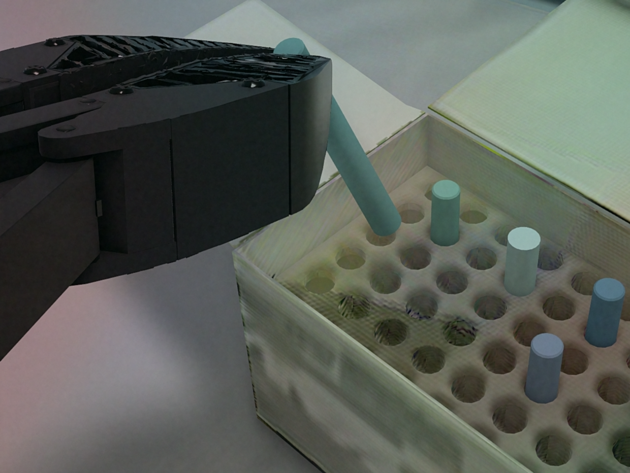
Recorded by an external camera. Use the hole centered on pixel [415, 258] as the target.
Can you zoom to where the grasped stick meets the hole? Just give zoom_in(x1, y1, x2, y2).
zoom_in(260, 140, 450, 330)
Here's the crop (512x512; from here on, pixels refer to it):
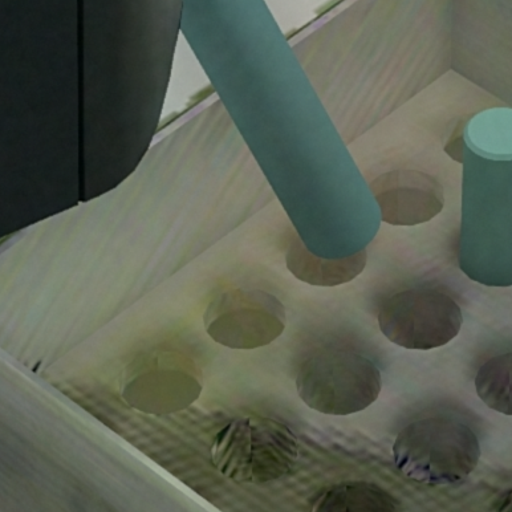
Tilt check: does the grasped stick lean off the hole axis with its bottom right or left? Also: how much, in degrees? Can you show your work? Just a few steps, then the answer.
Bottom at x=341, y=224
30 mm back along its center line: x=239, y=45
If it were straight, that would be at x=337, y=1
The difference has a component of 98.0 px left
At about 10.54 px/mm, that's 98.0 / 10.54 = 9.3 mm
Its top leans asin(9.3 / 30) = 18° that way, so its bottom points right
Answer: Right, 18°
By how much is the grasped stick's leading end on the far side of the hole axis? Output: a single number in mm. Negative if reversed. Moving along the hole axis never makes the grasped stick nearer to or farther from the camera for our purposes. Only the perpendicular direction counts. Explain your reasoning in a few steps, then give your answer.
Bottom at x=341, y=224, hole at x=420, y=319
Gap along the axis ≈ 15.2 mm
Pushed straight in, it lands at x=343, y=326
Its miss has a component of 7.5 px closer to the camera
Scale that way ≈ 6.93 px/mm
Offset = 7.5 / 6.93 = 1.1 mm
Answer: -1.1
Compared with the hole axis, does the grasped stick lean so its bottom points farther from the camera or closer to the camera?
Farther
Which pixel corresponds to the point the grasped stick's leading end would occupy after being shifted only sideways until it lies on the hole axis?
x=421, y=216
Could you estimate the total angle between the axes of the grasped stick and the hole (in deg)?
20°
